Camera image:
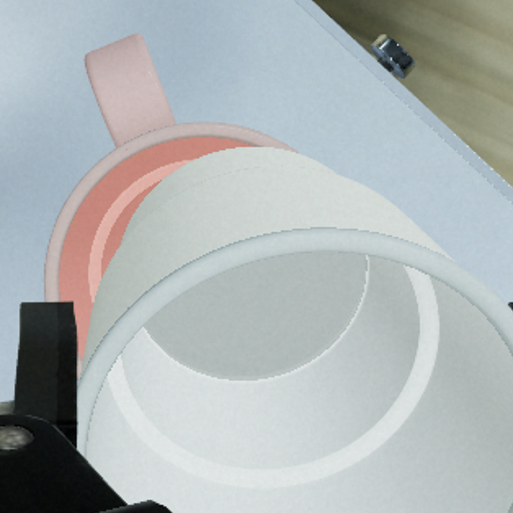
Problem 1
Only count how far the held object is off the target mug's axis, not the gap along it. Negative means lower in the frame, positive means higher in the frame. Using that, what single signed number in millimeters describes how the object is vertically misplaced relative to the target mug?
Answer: +3.1 mm
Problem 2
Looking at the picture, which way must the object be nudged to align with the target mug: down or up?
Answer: Down
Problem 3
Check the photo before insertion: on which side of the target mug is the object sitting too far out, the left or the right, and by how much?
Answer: The right, 8.1 mm
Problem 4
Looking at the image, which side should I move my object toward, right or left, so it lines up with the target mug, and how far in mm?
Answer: Left, 8.1 mm
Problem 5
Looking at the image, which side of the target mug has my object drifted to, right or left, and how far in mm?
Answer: Right, 8.1 mm
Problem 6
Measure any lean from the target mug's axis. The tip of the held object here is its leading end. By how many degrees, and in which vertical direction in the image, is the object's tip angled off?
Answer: 19° up
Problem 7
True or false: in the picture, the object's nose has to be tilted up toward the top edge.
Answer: False
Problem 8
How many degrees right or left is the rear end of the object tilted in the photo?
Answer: 5° right.
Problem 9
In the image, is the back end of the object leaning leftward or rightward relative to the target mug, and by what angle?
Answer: Rightward, 5°
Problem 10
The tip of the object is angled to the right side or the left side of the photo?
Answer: It is angled to the left side.
